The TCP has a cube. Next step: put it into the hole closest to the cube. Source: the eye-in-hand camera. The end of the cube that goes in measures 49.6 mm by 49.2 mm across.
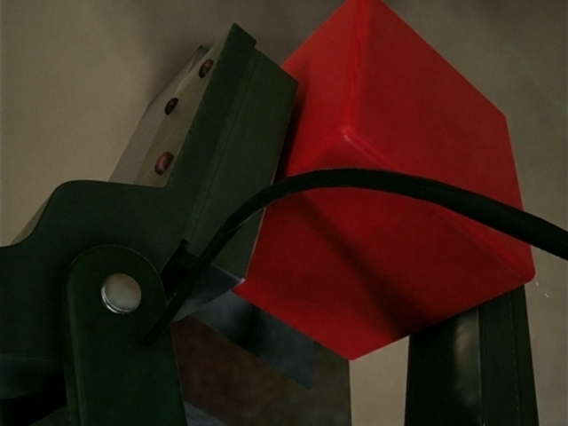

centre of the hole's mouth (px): [246, 267]
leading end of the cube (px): [285, 234]
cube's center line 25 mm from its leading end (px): [355, 184]
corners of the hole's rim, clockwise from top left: [188, 158], [315, 254], [313, 392], [144, 285]
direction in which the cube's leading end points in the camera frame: [-0.62, 0.47, 0.62]
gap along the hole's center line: 17.5 mm
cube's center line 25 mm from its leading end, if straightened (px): [360, 175]
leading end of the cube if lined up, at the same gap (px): [291, 231]
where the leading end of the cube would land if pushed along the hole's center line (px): [239, 270]
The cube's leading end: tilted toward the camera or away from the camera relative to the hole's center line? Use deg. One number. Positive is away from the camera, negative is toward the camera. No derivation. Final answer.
10
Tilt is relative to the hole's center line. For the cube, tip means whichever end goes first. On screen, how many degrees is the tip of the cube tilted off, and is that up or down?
2°, up
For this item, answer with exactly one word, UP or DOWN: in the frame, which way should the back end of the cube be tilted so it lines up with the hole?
UP
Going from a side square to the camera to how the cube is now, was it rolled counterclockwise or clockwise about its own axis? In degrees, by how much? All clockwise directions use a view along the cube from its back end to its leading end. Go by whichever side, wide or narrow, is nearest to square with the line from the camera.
31 degrees counterclockwise
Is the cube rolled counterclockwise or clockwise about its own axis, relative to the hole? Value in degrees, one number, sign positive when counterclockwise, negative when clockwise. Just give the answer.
2
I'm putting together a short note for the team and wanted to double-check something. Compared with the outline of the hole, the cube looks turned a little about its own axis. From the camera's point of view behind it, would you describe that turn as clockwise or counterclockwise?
Counterclockwise
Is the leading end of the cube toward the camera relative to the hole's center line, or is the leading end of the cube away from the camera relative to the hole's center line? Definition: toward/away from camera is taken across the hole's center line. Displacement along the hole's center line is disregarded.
toward
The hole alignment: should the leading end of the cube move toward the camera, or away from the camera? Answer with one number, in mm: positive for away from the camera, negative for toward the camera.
3.5
